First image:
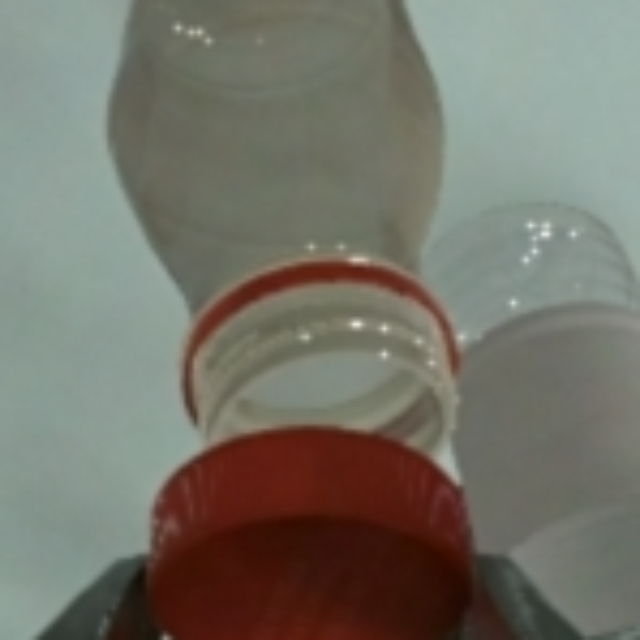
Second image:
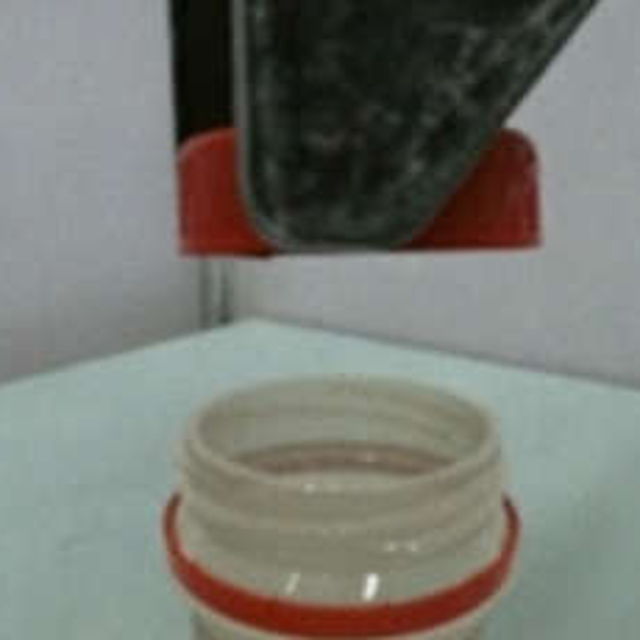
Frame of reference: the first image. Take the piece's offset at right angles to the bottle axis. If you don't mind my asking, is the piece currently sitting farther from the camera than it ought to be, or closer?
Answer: closer
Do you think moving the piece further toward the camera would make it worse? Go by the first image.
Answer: Yes
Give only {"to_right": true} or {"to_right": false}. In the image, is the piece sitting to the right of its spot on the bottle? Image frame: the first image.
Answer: {"to_right": false}
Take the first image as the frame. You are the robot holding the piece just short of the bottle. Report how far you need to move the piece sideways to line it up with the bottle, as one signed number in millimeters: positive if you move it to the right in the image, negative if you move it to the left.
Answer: +5.1 mm
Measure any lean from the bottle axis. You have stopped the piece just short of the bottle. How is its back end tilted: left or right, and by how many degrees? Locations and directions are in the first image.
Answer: Left, 7°
